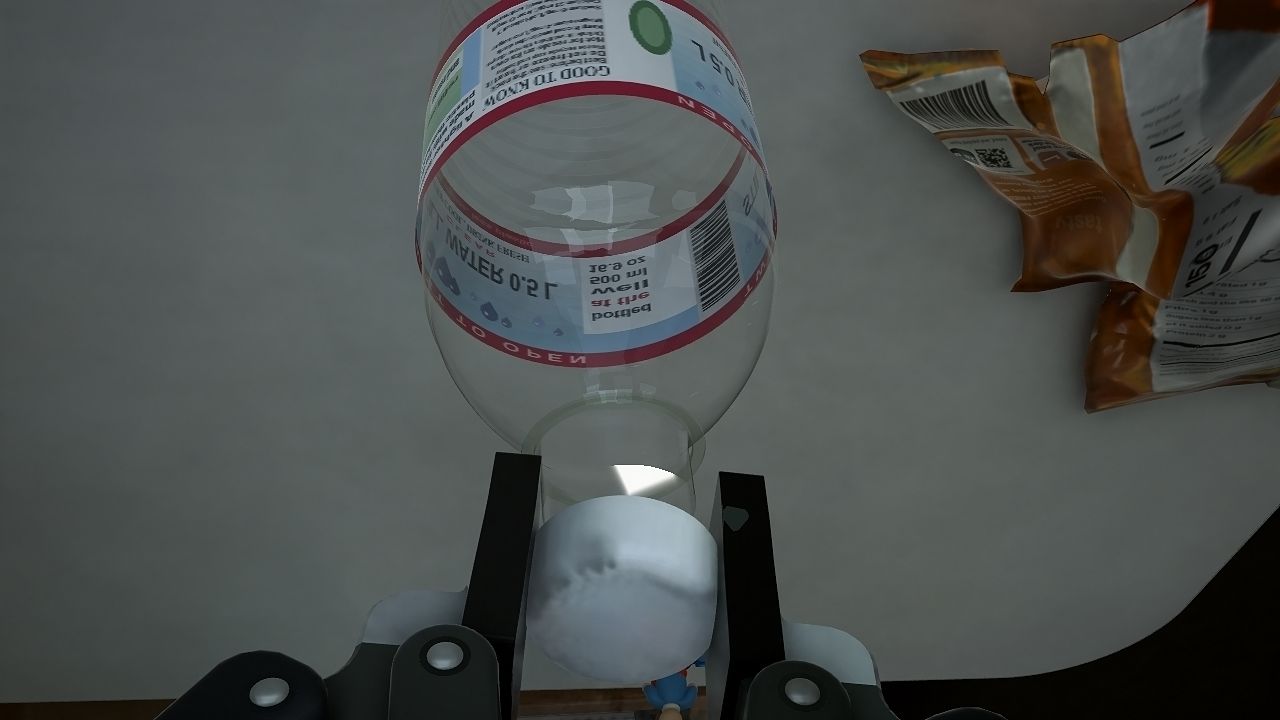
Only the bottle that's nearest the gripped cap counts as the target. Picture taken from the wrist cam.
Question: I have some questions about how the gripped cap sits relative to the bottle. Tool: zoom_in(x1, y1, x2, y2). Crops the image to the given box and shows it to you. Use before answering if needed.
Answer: zoom_in(430, 410, 740, 720)
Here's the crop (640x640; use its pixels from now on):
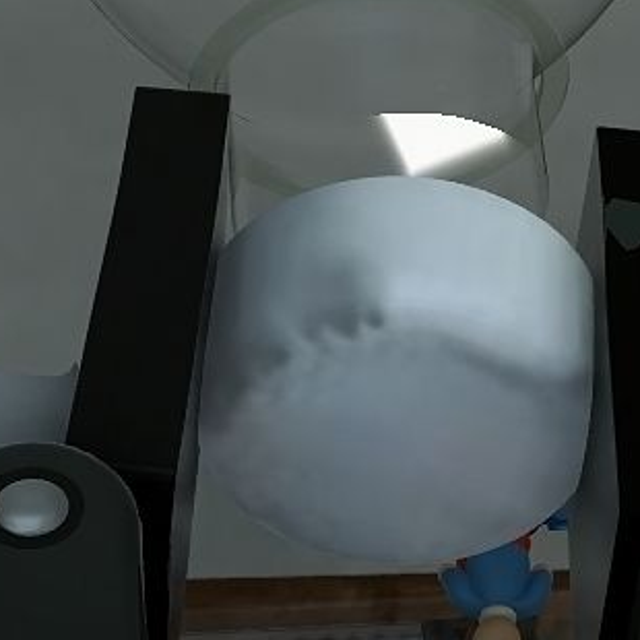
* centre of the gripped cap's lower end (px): (401, 317)
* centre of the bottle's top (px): (391, 209)
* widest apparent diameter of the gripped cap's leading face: 399 px
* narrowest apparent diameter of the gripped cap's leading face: 277 px
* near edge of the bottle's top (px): (381, 112)
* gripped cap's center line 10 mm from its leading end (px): (397, 426)
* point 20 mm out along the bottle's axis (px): (417, 466)
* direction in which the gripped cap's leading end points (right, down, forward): [0.01, -0.60, 0.80]
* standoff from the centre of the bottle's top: 4.3 mm
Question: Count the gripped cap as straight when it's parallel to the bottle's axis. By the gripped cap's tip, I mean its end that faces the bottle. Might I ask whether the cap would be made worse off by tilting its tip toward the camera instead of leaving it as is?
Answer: No
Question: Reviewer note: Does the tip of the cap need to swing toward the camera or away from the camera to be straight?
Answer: The tip needs to swing 12° toward the camera.
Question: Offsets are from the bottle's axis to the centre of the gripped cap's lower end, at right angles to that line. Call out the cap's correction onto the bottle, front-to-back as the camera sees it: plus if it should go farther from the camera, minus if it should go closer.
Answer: -7.3 mm
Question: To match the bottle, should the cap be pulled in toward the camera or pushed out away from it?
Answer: Pulled in
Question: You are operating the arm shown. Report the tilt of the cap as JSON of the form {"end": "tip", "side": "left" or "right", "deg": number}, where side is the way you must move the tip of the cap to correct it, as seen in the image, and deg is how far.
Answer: {"end": "tip", "side": "left", "deg": 6}
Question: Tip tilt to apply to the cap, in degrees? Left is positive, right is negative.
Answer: +6°
